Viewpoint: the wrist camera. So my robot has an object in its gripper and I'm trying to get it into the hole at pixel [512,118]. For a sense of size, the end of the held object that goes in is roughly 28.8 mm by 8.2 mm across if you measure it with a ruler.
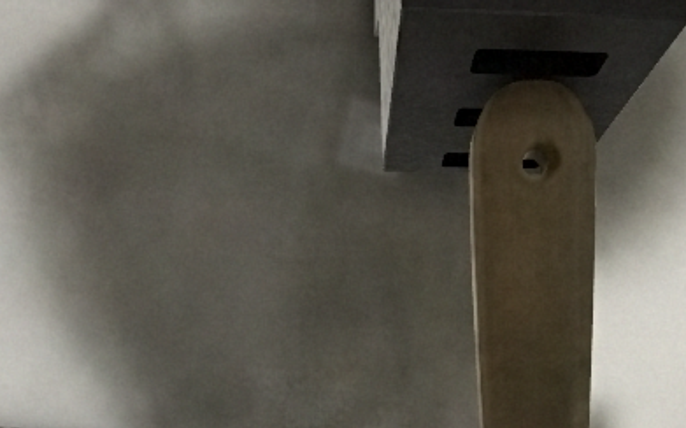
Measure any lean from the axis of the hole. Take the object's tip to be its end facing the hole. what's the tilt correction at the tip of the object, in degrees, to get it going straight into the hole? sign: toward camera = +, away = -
-11°
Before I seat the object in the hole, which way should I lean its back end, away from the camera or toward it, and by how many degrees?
Toward the camera, by 11 degrees.
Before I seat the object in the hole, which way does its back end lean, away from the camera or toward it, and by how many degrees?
Away from the camera, by 11 degrees.
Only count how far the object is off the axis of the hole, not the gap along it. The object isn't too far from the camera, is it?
No, it isn't.
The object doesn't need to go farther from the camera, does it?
Yes, it does.
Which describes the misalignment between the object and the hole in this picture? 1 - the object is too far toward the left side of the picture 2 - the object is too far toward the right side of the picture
2
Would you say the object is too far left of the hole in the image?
No
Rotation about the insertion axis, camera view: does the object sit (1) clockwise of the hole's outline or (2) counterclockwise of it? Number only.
2
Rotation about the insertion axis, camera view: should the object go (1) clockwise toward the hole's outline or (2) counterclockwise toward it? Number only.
1
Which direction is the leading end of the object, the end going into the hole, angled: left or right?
right
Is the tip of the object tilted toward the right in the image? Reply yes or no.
yes
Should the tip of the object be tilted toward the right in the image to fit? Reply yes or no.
no
